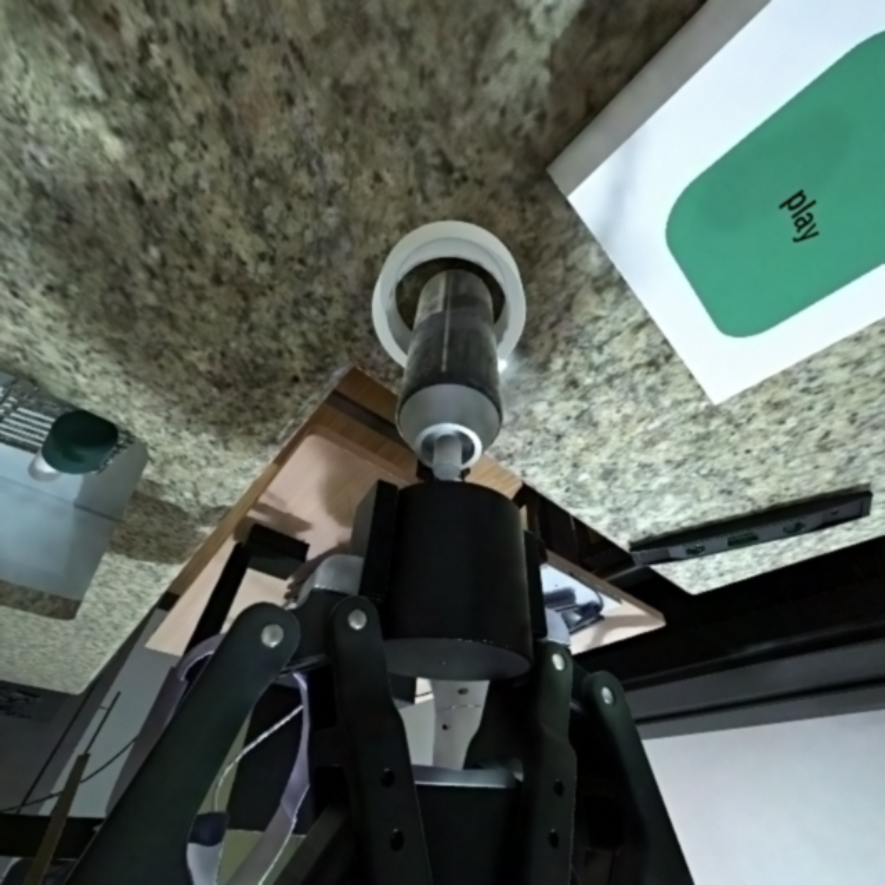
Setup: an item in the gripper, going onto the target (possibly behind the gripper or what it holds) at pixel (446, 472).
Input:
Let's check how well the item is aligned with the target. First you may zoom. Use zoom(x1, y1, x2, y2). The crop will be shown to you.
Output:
zoom(340, 420, 590, 670)
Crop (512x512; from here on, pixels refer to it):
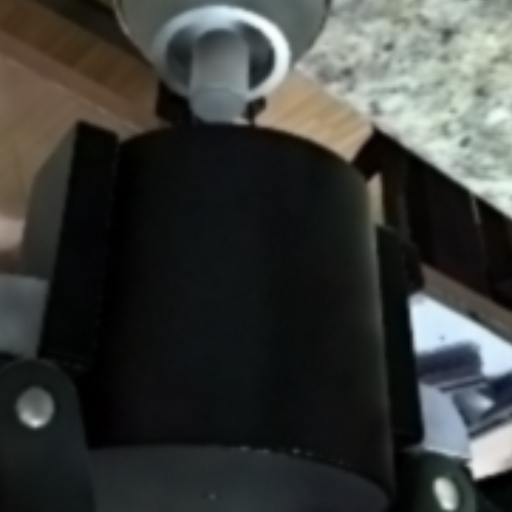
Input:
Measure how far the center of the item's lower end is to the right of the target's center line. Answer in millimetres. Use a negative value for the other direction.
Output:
2.4
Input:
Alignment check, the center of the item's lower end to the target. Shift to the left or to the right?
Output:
Left
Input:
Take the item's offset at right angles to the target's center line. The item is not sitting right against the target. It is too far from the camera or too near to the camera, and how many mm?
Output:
Too near to the camera, by 2.6 mm.
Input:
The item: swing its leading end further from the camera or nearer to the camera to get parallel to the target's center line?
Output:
Further
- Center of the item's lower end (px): [226, 205]
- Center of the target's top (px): [217, 106]
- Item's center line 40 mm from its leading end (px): [213, 447]
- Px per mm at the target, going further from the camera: 3.3
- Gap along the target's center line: 25.9 mm
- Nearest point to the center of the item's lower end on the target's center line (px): [212, 213]
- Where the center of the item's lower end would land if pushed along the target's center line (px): [230, 98]
